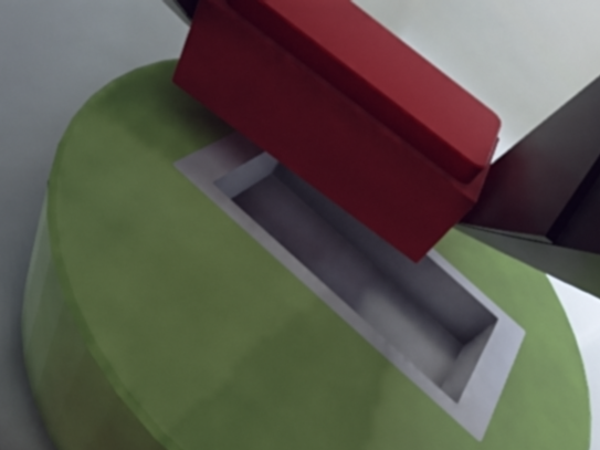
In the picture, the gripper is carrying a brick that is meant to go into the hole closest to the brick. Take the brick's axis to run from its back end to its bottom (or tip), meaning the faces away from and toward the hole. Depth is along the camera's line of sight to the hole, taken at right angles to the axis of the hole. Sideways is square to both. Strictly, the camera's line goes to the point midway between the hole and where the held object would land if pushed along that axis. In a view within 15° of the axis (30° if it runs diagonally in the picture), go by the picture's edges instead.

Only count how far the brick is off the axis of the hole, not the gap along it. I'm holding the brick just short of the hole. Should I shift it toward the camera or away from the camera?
I should shift it toward the camera.

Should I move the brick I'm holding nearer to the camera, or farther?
I should move it nearer.

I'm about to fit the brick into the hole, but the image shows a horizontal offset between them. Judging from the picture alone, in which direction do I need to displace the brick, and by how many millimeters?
Right, 23 mm.

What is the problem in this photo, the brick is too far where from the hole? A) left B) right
A

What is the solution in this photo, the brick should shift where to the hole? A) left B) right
B

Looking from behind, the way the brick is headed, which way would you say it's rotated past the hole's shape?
Counterclockwise.

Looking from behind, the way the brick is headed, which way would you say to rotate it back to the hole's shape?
Clockwise.
